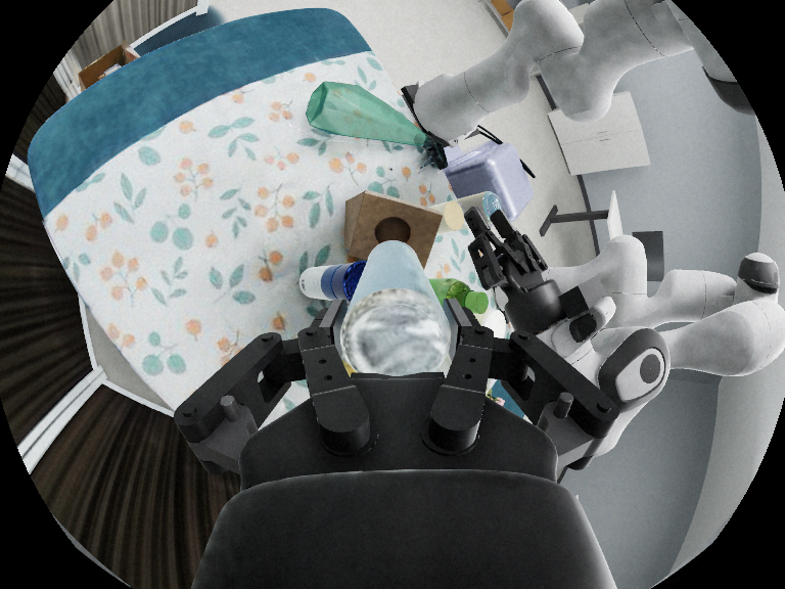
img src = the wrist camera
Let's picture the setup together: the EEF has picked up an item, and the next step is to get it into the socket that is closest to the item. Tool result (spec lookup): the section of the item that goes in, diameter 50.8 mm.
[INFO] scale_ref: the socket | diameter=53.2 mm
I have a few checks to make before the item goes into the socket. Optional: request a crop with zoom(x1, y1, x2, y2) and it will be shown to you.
zoom(220, 190, 490, 460)
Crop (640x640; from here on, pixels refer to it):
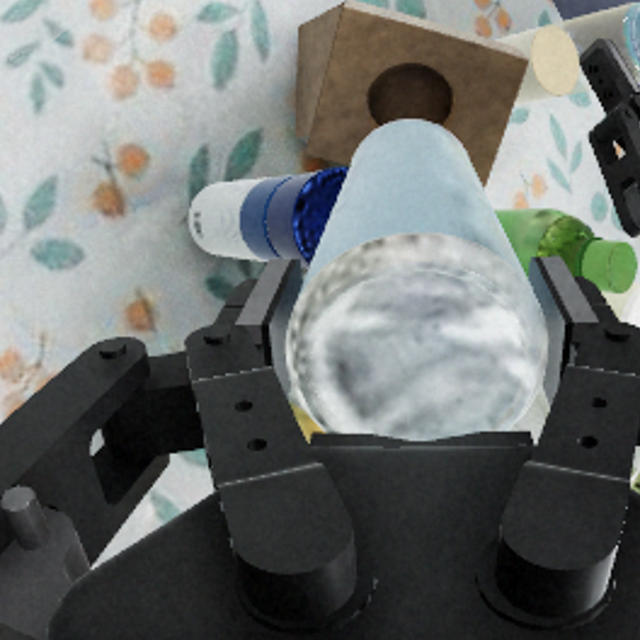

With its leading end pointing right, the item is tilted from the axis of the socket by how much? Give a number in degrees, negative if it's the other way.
0

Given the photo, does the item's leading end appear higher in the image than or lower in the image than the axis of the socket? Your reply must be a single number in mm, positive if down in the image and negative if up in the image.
-0.4

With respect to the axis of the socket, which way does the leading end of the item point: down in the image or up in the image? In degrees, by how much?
down, 6°

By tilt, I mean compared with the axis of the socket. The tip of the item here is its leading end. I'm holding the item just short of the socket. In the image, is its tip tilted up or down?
Down

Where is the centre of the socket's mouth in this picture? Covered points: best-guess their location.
(410, 107)

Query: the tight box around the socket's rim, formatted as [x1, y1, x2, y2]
[364, 63, 455, 150]

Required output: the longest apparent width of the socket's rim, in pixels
91 px

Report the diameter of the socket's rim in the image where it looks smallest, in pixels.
87 px

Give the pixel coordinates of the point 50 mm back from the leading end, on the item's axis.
(412, 217)

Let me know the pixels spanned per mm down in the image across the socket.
1.6

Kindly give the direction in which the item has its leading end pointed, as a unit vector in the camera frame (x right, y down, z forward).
[-0.01, -0.35, 0.94]

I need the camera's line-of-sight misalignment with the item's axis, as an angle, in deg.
15°

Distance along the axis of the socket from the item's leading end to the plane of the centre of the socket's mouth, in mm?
Unclear from nearly end-on: about 108 to 149 mm. A side view would help.

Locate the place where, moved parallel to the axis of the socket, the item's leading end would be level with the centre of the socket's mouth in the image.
(409, 106)
